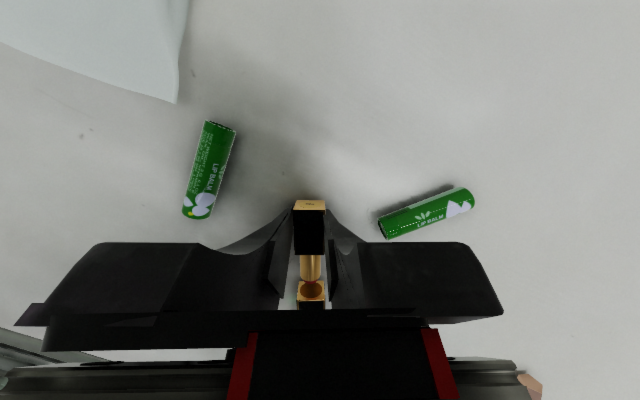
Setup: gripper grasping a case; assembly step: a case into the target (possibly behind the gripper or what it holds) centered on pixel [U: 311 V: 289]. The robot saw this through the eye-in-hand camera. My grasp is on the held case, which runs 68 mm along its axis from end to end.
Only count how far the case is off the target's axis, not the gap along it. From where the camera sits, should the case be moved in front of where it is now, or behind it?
in front
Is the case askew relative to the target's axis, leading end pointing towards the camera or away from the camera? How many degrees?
2° away
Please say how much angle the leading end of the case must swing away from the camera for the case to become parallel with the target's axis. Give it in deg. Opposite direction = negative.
-2
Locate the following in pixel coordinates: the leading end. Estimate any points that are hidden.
(310, 279)
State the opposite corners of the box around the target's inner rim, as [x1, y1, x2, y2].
[299, 281, 322, 298]
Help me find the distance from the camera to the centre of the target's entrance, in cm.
17.7 cm
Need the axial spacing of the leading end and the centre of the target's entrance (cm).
0.79
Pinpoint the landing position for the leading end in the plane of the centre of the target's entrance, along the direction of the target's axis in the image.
(310, 286)
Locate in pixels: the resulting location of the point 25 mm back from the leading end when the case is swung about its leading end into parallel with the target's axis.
(309, 253)
